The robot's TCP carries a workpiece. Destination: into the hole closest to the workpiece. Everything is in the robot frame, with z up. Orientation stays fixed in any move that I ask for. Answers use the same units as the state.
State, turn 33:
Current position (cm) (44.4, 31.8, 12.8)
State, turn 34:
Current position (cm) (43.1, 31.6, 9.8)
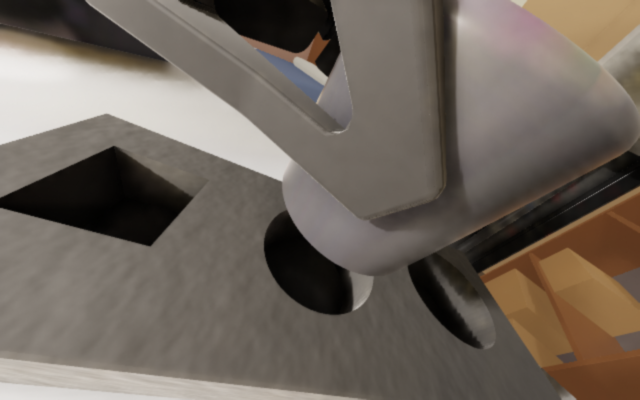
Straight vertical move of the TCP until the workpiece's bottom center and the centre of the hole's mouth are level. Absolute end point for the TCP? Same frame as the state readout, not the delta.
(43.1, 31.6, 6.6)

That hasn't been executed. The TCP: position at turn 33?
(44.4, 31.8, 12.8)

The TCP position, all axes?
(43.1, 31.6, 9.8)
